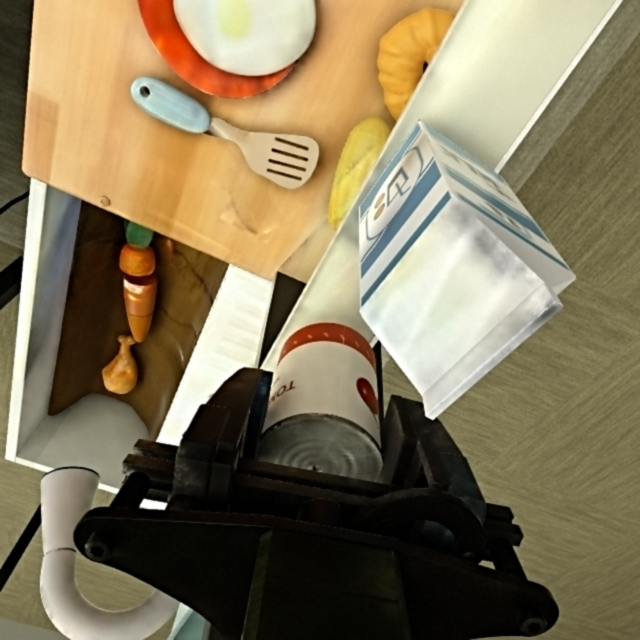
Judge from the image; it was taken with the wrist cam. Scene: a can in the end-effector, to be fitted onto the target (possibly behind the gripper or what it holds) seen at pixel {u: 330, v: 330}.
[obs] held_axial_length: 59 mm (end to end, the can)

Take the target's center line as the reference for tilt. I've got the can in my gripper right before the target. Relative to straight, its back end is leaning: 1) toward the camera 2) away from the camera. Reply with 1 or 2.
1
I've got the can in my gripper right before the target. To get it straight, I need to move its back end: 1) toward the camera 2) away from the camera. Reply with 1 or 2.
2
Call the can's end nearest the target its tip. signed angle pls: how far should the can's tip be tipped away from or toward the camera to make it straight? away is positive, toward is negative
-6.8°
